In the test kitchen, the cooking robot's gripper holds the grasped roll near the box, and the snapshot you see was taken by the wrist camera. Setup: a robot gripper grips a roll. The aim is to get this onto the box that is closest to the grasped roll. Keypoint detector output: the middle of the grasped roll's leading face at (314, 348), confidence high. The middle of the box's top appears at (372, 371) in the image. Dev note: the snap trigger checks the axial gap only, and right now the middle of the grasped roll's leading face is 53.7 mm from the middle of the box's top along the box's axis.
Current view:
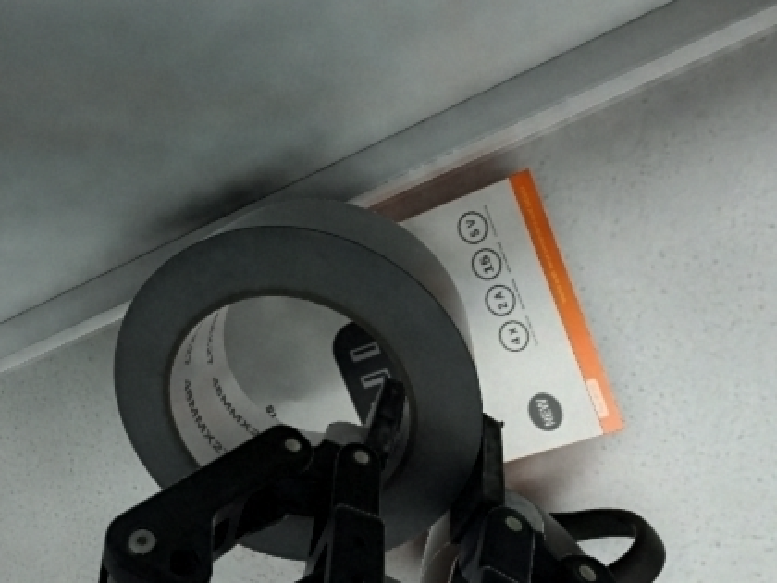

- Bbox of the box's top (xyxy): [154, 166, 626, 536]
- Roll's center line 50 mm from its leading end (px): (284, 411)
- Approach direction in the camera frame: [0.21, -0.16, 0.96]
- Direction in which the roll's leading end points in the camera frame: [0.25, -0.35, 0.91]
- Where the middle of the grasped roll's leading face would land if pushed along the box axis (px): (331, 324)
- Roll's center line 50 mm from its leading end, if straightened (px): (290, 383)
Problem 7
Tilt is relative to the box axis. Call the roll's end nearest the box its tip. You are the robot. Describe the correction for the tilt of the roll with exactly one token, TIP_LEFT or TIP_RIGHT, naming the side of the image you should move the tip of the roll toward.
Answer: TIP_LEFT
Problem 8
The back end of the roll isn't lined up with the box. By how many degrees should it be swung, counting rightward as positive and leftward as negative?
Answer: +2°
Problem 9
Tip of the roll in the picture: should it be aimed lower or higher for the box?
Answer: lower
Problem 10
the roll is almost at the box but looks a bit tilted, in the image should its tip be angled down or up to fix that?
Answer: its tip should be angled down.
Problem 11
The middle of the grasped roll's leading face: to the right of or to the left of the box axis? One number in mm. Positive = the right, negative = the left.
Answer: -20
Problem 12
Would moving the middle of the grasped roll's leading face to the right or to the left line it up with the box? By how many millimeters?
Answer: Right, 20 mm
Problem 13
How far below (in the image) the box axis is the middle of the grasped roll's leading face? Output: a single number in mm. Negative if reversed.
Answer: -22
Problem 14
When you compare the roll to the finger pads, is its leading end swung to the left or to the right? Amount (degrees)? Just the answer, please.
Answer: Left, 2°
